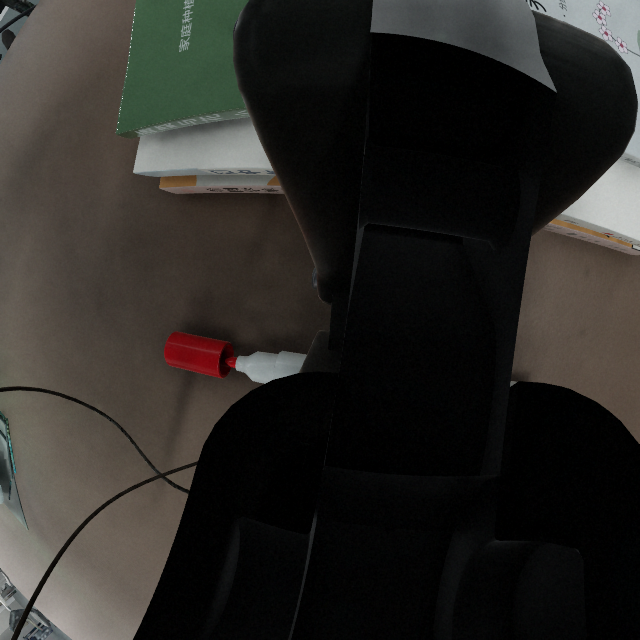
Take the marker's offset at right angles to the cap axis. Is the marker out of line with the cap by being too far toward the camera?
Yes
